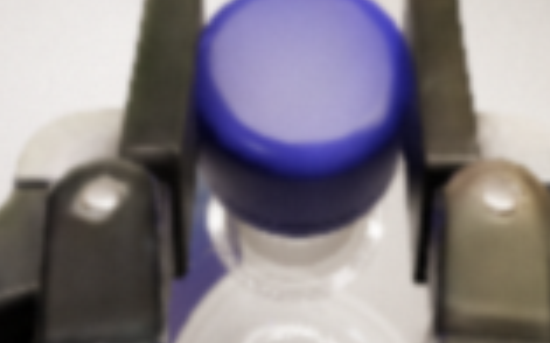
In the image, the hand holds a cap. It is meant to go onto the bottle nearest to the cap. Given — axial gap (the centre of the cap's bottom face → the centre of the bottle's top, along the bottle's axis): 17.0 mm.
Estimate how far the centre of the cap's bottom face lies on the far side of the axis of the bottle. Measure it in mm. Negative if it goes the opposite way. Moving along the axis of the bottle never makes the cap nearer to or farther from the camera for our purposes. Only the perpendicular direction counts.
-3.0

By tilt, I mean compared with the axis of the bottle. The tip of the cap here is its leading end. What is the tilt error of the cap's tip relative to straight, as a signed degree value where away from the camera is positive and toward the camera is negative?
-3°

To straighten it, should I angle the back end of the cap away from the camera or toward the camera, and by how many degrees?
Toward the camera, 3 degrees
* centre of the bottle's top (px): [298, 164]
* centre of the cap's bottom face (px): [299, 138]
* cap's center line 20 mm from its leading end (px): [302, 69]
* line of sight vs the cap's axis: 26°
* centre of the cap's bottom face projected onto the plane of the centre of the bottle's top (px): [298, 182]
